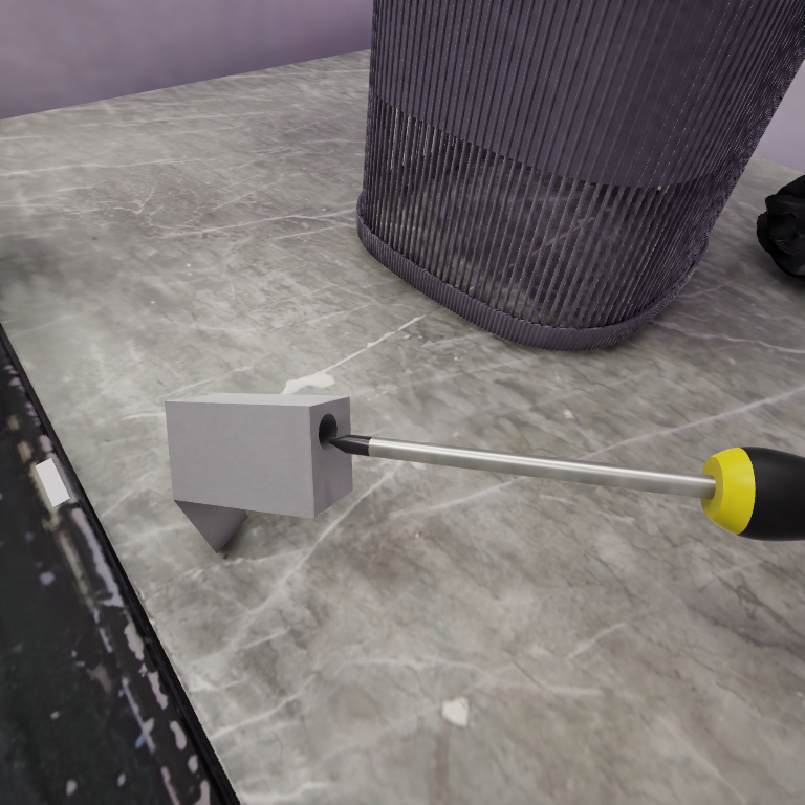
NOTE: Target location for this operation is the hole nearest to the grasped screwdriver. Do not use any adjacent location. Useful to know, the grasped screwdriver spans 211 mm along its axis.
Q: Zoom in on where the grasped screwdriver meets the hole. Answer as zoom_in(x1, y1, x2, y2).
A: zoom_in(290, 390, 410, 510)
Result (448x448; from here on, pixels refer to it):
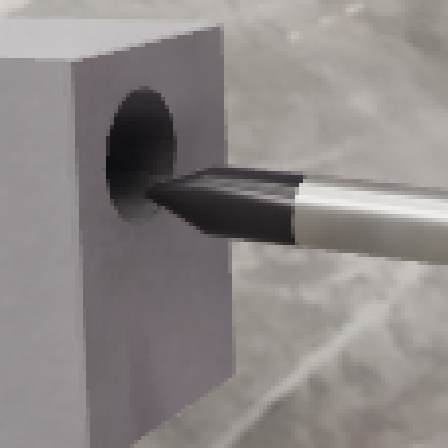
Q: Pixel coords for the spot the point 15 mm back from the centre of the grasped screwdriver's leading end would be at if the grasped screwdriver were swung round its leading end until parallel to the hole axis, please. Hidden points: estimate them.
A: (314, 203)
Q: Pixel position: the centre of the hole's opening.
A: (142, 156)
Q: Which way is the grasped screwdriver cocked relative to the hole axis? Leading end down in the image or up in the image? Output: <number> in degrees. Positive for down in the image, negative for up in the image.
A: -3
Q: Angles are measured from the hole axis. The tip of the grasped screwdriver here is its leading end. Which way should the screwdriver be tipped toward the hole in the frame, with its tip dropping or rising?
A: dropping
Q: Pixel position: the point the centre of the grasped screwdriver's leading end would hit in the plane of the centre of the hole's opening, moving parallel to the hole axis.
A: (114, 190)
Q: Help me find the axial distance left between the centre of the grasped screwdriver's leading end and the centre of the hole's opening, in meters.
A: 0.003 m
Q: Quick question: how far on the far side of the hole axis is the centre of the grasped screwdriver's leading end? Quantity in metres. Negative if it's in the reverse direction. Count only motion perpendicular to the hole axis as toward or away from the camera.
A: -0.004
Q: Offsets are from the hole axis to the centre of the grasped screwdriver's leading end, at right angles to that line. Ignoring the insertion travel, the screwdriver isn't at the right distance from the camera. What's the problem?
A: It's too close to the camera.
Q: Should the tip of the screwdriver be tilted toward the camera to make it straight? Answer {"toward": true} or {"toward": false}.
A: {"toward": false}
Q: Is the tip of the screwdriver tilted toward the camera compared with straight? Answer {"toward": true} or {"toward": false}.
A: {"toward": true}
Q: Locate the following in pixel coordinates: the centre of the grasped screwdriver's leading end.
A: (148, 192)
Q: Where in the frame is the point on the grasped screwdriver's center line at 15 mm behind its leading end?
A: (318, 212)
